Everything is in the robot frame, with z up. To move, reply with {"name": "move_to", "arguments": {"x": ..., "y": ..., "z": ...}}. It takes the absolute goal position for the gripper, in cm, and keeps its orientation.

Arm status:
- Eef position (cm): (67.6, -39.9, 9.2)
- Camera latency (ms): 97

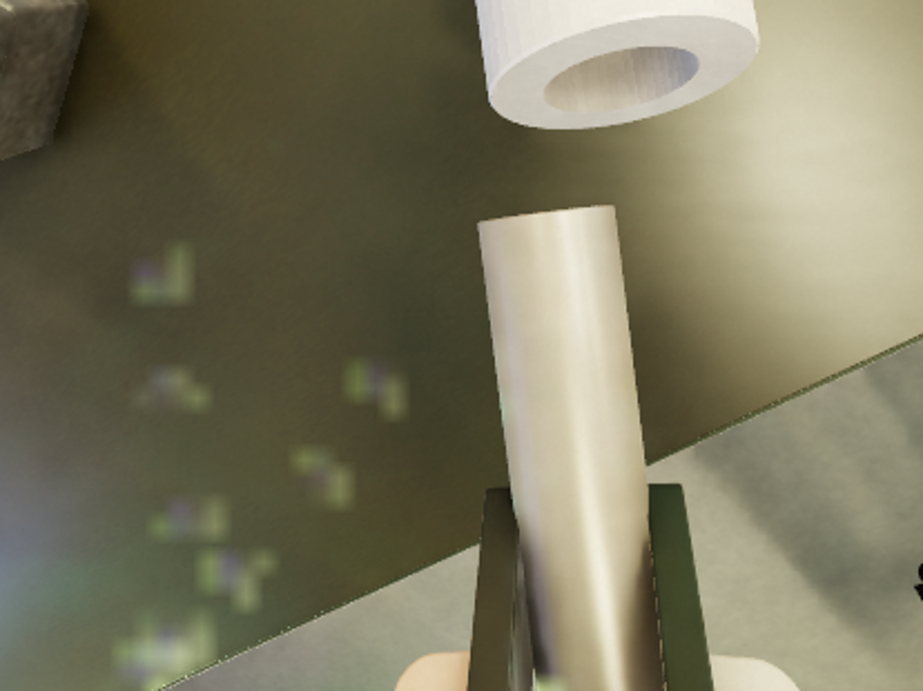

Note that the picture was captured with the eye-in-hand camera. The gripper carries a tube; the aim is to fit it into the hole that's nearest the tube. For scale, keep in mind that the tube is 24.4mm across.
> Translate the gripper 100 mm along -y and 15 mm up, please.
{"name": "move_to", "arguments": {"x": 67.6, "y": -49.9, "z": 10.7}}
